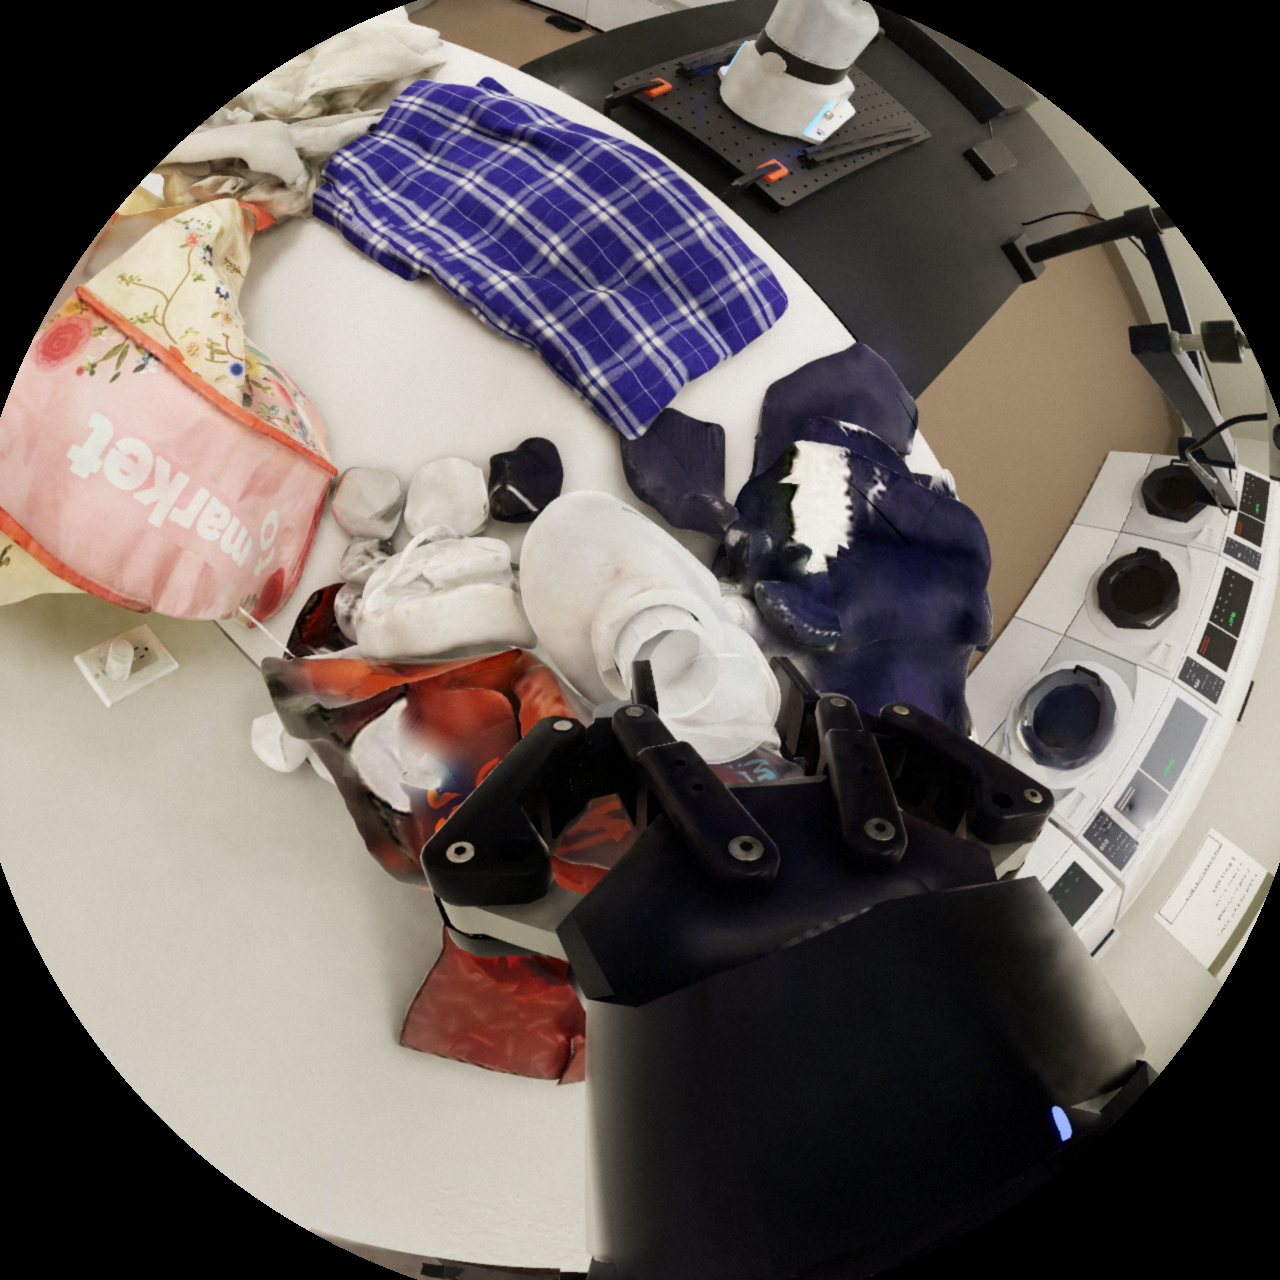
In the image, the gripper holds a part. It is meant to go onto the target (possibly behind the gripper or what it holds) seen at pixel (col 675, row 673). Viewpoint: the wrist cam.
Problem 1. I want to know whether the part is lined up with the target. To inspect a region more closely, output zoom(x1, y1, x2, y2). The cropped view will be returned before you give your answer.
zoom(550, 500, 810, 760)
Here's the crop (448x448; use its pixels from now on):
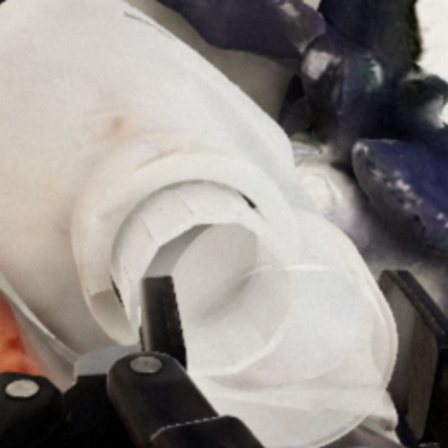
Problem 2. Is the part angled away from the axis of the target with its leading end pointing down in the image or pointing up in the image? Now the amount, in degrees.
Up, 4 deg
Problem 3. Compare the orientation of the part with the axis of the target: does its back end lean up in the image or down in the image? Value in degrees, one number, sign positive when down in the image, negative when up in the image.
+4
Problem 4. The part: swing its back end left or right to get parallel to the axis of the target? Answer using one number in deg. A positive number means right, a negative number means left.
+6
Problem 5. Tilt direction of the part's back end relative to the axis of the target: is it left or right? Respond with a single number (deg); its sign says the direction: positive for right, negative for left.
-6
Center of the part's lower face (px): (268, 306)
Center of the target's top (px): (216, 298)
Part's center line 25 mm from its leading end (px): (290, 363)
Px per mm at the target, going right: 4.3
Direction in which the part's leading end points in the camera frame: [-0.04, -0.36, 0.93]
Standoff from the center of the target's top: 8.2 mm
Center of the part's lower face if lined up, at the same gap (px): (224, 312)
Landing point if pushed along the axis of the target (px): (258, 293)
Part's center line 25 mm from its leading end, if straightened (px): (305, 354)
